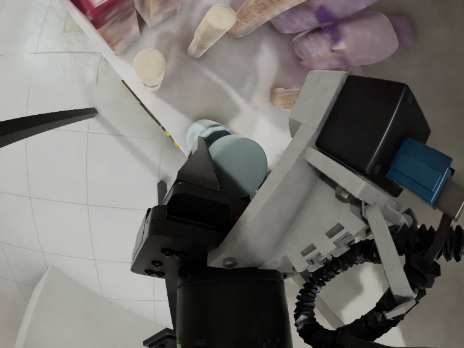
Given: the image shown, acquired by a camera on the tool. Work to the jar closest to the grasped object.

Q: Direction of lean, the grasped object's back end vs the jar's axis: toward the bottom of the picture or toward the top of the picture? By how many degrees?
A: 0.2° down
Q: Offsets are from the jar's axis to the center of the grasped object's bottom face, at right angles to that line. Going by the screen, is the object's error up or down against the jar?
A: The error is down on the screen.
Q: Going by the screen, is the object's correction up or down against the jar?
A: The correction is up on the screen.
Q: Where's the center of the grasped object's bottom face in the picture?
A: (231, 163)
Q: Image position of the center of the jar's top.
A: (221, 150)
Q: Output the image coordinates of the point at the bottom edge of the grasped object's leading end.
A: (231, 190)
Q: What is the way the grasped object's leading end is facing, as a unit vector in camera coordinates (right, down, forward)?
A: [-0.33, -0.32, 0.89]
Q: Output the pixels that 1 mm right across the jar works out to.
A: 1.2
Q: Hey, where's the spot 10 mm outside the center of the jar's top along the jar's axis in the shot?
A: (224, 153)
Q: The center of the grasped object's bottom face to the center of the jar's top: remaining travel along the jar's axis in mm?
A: 23 mm
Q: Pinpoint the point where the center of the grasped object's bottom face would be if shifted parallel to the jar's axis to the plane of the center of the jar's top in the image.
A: (222, 155)
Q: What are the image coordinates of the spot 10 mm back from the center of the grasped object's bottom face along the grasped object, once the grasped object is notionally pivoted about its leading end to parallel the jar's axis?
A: (236, 167)
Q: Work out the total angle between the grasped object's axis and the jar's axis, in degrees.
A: 0.4
